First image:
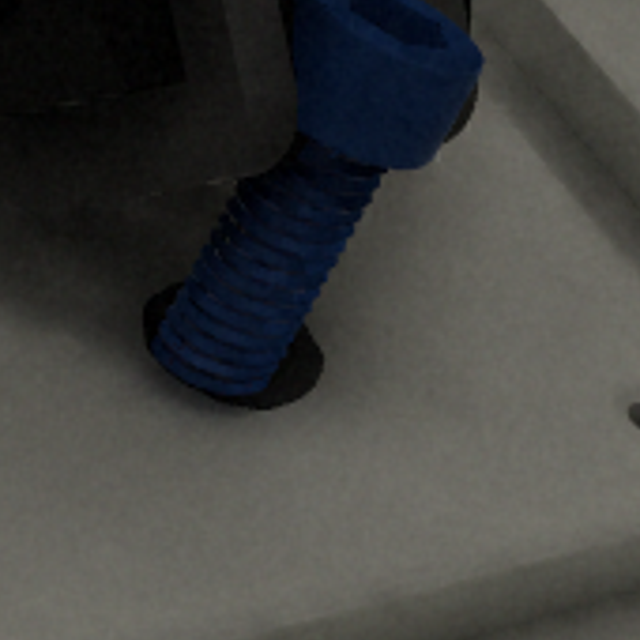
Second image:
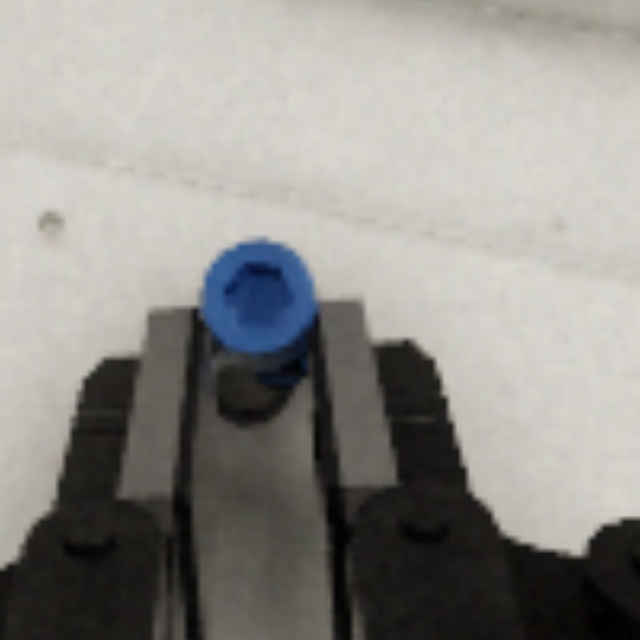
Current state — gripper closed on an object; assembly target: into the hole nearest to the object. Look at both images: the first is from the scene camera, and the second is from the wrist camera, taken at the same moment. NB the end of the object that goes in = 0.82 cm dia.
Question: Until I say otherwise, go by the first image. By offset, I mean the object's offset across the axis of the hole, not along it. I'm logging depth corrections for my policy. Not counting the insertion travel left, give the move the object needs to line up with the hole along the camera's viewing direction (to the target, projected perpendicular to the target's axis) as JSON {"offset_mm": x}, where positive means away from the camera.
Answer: {"offset_mm": 5}
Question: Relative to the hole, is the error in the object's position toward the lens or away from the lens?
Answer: Toward the lens
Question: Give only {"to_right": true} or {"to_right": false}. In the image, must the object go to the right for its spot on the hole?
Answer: {"to_right": true}
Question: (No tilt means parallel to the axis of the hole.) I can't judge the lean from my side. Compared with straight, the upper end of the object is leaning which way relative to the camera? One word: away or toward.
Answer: away
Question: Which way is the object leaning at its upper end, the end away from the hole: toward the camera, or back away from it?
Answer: Back away from it
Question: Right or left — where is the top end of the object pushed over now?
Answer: It is pushed over to the right.
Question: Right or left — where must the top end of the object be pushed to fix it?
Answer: It must be pushed to the left.
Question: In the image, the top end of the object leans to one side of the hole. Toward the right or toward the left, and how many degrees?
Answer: Toward the right, 3°
